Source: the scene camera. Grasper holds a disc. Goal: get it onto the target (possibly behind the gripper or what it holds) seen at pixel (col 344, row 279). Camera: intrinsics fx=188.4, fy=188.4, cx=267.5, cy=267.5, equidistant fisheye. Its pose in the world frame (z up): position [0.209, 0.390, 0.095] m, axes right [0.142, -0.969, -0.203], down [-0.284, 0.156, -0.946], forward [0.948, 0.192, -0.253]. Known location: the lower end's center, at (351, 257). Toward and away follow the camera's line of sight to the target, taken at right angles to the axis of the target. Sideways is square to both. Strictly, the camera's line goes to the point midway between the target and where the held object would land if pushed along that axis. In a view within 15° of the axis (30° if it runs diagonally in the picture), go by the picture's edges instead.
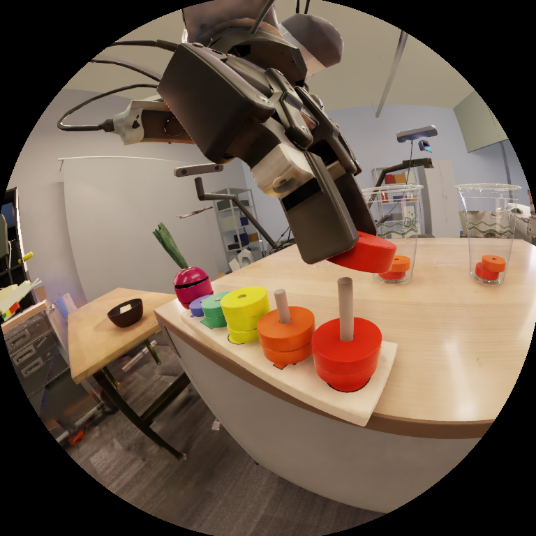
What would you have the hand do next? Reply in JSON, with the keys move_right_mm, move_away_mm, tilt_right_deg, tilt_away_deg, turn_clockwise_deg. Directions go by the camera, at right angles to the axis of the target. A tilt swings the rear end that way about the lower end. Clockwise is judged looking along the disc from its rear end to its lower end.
{"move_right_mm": -4.0, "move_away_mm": -4.9, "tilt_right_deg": -19, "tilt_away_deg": -1, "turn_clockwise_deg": 0}
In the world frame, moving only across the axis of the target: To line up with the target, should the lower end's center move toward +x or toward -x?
-x
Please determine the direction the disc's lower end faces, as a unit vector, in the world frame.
[0.07, 0.32, -0.95]
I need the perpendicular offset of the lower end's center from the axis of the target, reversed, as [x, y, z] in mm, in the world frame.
[-3.8, 5.0, 0.0]
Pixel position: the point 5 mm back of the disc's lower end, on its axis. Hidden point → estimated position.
(354, 246)
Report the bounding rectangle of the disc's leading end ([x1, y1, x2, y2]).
[311, 245, 390, 273]
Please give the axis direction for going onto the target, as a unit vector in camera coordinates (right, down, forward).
[0.20, 0.95, 0.25]
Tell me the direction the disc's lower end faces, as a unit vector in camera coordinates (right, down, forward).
[-0.11, 0.92, 0.37]
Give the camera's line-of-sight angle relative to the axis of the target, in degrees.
68°
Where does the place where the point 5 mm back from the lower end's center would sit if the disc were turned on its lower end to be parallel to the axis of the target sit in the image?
(350, 246)
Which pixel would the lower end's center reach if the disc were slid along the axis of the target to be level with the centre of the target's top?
(353, 274)
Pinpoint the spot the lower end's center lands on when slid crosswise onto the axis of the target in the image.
(343, 261)
